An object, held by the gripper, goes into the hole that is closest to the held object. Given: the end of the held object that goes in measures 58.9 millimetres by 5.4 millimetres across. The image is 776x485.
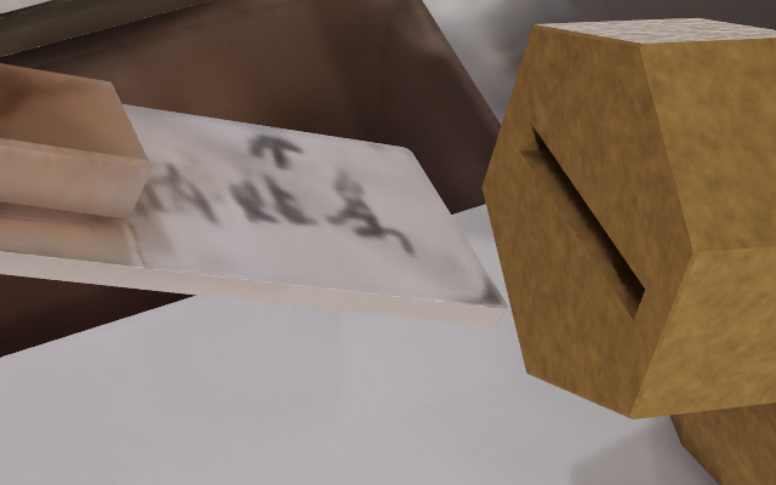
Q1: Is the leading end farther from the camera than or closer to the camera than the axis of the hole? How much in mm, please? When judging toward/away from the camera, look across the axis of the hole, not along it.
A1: 0.5 mm closer
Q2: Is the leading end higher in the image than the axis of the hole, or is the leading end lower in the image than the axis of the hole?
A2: Lower
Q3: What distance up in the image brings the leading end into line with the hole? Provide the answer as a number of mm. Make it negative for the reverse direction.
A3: 1.9
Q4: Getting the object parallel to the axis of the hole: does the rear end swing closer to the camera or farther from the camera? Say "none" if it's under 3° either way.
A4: Farther
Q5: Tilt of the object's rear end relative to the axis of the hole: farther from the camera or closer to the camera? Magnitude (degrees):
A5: 8° closer
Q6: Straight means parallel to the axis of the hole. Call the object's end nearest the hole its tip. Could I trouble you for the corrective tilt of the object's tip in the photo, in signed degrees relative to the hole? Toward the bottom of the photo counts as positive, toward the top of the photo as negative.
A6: -10°
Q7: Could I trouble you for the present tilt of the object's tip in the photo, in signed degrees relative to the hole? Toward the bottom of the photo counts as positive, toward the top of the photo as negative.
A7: +10°
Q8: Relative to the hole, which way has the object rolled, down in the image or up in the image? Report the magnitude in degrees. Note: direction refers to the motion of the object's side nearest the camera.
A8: 1° up
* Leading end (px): [454, 235]
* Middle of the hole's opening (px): [579, 217]
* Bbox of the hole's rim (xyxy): [519, 120, 645, 320]
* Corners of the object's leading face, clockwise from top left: [412, 149], [510, 309], [499, 327], [402, 167]
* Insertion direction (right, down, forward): [0.90, -0.07, 0.43]
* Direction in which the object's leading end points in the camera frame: [0.83, 0.11, 0.54]
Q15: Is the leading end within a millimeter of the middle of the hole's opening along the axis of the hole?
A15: No
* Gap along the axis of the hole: 33.2 mm
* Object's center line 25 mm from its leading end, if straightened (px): [354, 243]
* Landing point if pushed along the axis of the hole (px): [581, 225]
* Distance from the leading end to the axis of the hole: 2.0 mm
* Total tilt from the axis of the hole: 13°
